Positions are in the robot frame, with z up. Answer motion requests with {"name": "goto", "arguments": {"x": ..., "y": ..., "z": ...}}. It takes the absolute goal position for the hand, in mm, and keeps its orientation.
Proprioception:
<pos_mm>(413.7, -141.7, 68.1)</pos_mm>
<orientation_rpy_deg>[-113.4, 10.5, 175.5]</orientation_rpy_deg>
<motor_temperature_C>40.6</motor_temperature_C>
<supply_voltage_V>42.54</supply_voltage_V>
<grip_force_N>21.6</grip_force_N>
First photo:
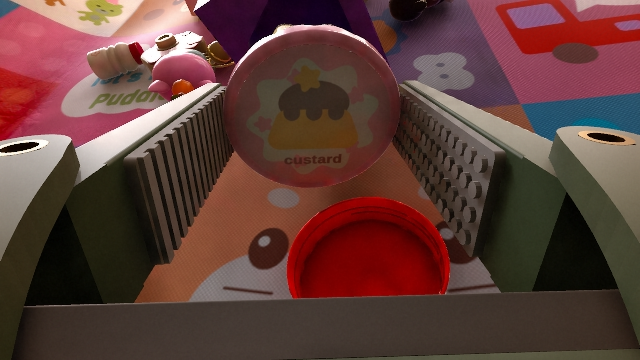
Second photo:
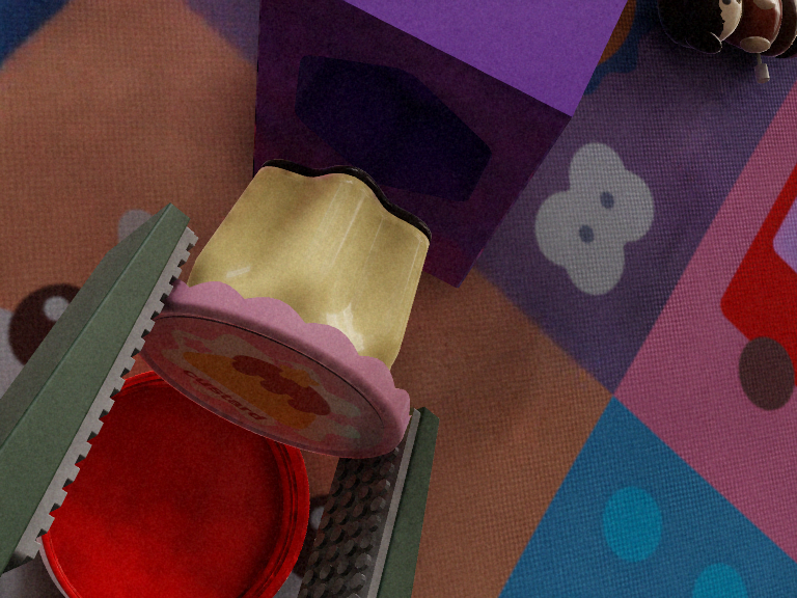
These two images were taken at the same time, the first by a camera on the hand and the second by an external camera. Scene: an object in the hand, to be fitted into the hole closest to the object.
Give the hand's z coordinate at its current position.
68.1 mm

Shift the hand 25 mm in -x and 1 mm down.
{"name": "goto", "arguments": {"x": 388.7, "y": -141.7, "z": 67.1}}
